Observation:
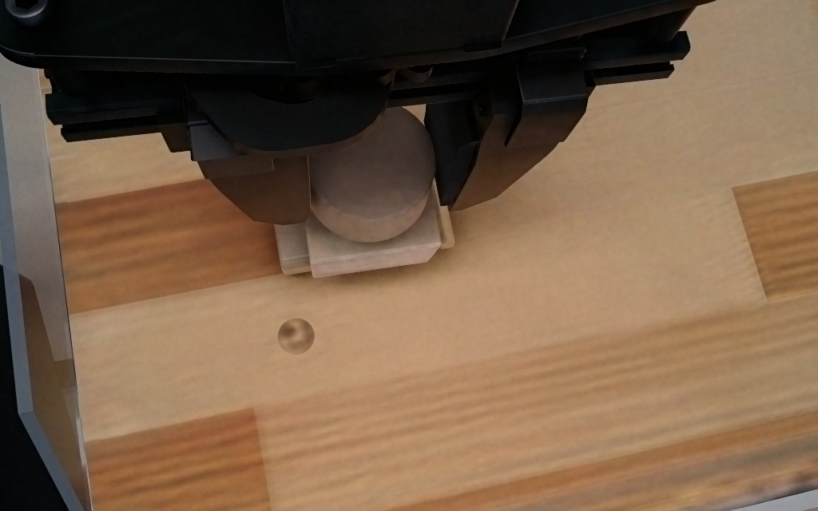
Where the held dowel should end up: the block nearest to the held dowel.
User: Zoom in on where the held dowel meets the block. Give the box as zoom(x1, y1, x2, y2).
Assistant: zoom(270, 80, 510, 320)
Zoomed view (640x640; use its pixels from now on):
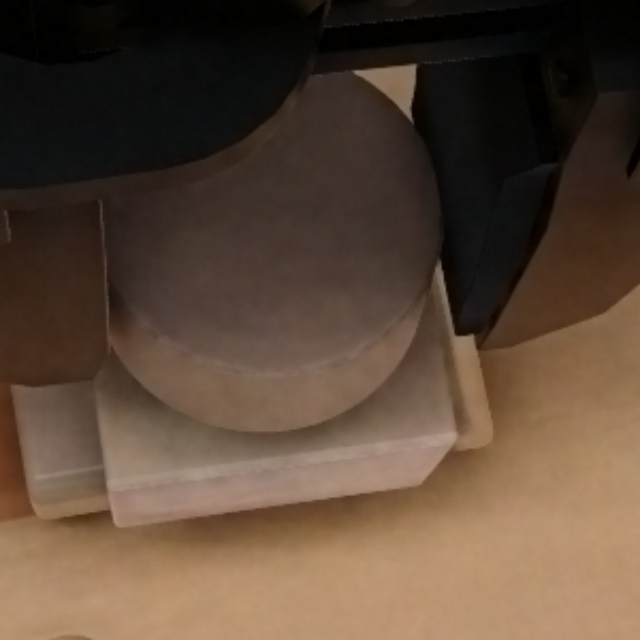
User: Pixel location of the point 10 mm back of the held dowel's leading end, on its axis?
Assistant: [264, 230]
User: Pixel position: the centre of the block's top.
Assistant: [258, 295]
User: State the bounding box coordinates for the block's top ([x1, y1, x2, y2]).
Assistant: [58, 109, 462, 492]
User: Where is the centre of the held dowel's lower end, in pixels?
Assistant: [259, 277]
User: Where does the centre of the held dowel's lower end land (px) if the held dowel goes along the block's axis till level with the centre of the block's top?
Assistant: [258, 288]
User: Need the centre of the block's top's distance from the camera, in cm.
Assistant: 17.7 cm
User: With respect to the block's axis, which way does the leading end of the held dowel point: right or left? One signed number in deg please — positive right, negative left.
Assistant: -0.7
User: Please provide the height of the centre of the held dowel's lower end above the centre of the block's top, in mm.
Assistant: 3 mm
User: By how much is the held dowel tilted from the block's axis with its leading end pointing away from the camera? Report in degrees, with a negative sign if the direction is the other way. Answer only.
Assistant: -3.3
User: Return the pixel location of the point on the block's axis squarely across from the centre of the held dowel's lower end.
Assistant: [259, 284]
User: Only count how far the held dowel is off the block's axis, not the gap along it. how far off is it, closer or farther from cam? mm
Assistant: farther, 1 mm
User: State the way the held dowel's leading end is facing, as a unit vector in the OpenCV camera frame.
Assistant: [-0.09, 0.28, 0.96]
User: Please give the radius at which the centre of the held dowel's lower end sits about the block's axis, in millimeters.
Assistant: 1 mm
